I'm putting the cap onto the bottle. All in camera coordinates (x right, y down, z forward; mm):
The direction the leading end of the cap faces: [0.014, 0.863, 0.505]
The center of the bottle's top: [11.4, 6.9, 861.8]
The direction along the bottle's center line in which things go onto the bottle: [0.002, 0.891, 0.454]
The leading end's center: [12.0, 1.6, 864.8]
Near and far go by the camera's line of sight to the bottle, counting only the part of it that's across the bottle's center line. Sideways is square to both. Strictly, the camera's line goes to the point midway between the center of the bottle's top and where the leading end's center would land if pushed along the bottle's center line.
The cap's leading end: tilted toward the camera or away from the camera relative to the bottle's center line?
Away
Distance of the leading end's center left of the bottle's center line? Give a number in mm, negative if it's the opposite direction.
-1
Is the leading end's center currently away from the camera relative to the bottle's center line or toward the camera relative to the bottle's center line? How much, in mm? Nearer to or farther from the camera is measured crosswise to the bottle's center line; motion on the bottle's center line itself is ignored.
Away, 5 mm
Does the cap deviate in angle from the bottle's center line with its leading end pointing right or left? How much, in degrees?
Right, 0.6°
